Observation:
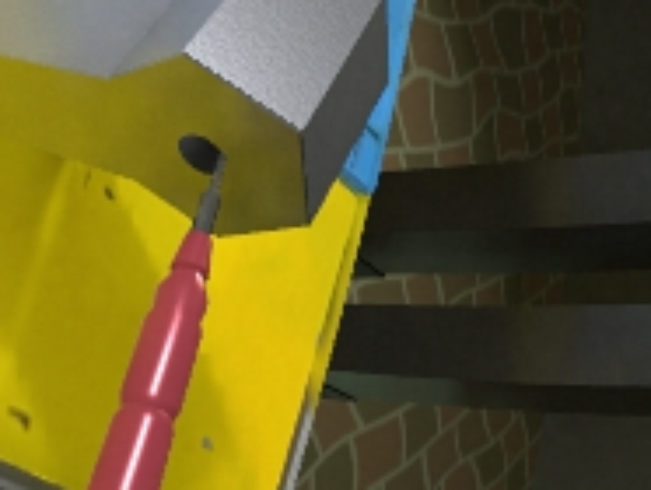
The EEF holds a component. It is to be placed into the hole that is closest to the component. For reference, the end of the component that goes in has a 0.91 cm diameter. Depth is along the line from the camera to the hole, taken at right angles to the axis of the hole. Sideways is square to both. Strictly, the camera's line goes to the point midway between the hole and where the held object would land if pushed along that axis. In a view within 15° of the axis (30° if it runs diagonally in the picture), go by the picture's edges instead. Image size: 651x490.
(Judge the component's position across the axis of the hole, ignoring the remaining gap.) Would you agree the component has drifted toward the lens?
Yes
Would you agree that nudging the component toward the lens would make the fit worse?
Yes
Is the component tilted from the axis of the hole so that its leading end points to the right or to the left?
left
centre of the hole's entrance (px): (201,154)
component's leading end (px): (224,151)
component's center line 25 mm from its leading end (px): (191,262)
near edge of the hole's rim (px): (210,141)
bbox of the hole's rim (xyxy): [178, 134, 225, 174]
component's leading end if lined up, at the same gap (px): (195,163)
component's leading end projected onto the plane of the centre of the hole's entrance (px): (230,142)
